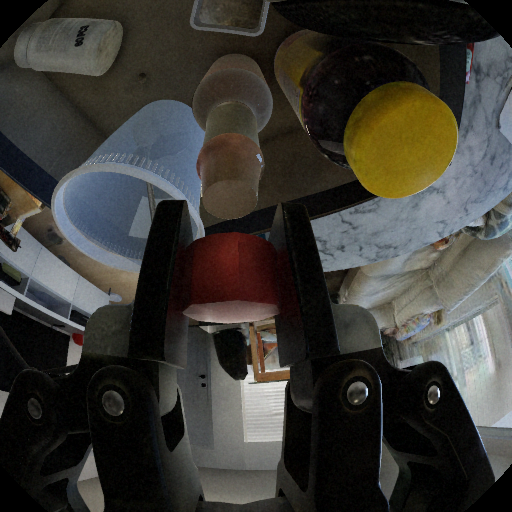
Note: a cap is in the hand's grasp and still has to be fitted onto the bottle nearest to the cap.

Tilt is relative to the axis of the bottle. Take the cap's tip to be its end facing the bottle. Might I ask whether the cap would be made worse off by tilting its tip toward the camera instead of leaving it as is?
Yes
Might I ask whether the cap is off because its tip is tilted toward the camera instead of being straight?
Yes
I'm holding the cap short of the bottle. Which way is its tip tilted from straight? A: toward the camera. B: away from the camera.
A
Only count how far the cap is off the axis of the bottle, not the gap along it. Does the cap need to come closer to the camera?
No.
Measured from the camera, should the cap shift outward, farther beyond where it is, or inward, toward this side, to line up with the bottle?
Outward
